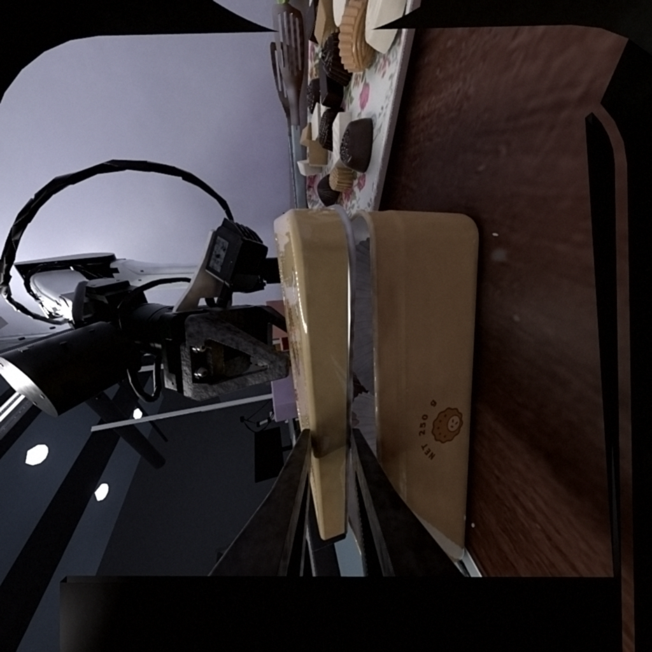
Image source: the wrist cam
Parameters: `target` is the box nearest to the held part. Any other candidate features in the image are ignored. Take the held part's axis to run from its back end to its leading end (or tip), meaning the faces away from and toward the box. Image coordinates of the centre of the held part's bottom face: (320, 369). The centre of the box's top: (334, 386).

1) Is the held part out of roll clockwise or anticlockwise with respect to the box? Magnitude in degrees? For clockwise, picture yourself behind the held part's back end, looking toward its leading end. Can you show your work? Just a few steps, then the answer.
Across its leading end, its midline runs from (311, 212) to (324, 455)
Matched to the box, that would run from (302, 222) to (333, 487)
So it's rolled about 17° clockwise
So: 17° clockwise
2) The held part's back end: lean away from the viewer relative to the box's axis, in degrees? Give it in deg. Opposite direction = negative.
3
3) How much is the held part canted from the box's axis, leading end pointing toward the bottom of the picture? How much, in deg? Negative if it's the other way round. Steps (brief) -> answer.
Leading end at (320, 369)
10 mm back along its center line: (306, 372)
If it were straight, that would be at (306, 372)
The difference has a component of 0.3 px toward the bottom of the picture
At about 1.47 px/mm, that's 0.3 / 1.47 = 0.2 mm
Its back end leans asin(0.2 / 10) = 1° that way, so its leading end points toward the top of the picture
So: -1
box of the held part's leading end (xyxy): [295, 197, 359, 543]
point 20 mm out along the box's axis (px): (305, 391)
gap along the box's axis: 7.1 mm
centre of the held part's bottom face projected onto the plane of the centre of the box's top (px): (329, 368)
